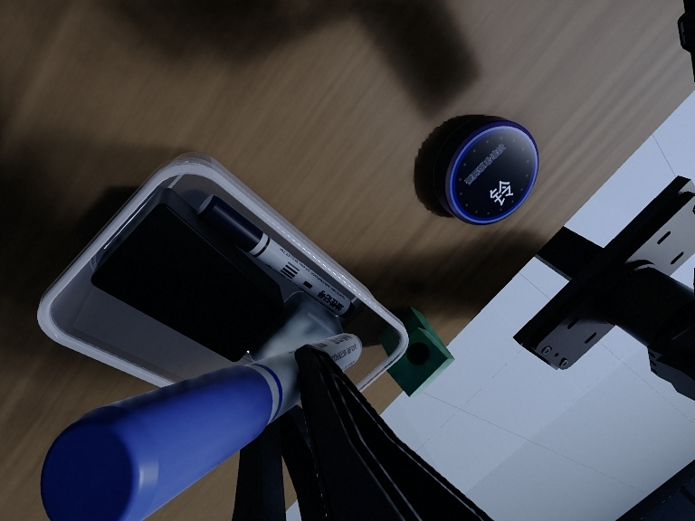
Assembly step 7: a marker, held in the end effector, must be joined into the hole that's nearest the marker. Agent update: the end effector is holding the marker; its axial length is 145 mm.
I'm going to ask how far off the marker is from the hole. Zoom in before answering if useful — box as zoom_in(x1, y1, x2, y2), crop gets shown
zoom_in(320, 240, 510, 430)
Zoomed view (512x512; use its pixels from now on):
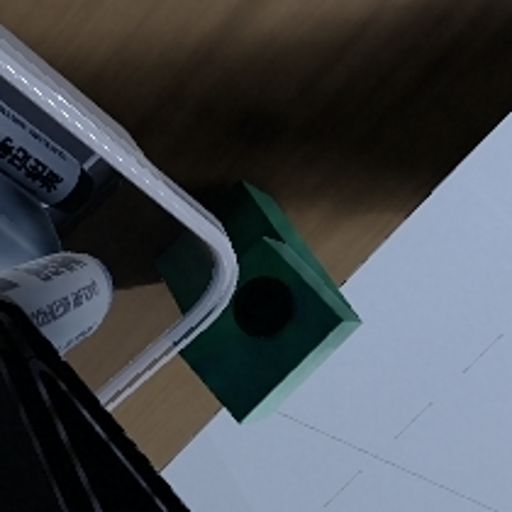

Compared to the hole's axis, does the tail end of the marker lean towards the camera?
Yes

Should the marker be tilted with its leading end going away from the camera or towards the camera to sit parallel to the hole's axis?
Towards

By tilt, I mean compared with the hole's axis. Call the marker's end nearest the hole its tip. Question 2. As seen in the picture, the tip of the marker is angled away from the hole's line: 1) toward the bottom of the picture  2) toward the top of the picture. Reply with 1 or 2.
2

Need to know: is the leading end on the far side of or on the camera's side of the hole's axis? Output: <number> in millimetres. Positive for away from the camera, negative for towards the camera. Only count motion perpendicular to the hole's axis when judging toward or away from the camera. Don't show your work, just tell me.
+3

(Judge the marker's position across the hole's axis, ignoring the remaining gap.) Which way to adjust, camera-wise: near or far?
Near.

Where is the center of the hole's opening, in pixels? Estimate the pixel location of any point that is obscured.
(262, 306)

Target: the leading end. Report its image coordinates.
(74, 292)

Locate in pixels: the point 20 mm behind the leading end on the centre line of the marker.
(44, 308)

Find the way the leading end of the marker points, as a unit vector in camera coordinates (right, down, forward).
[0.25, 0.08, 0.96]

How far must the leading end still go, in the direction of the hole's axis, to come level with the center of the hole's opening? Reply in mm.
Can't tell exactly from this far: probably 110 to 142 mm. A closer look would help.

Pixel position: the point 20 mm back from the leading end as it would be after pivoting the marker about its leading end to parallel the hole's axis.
(24, 287)

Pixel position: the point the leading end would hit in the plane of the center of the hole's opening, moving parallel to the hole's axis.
(251, 311)
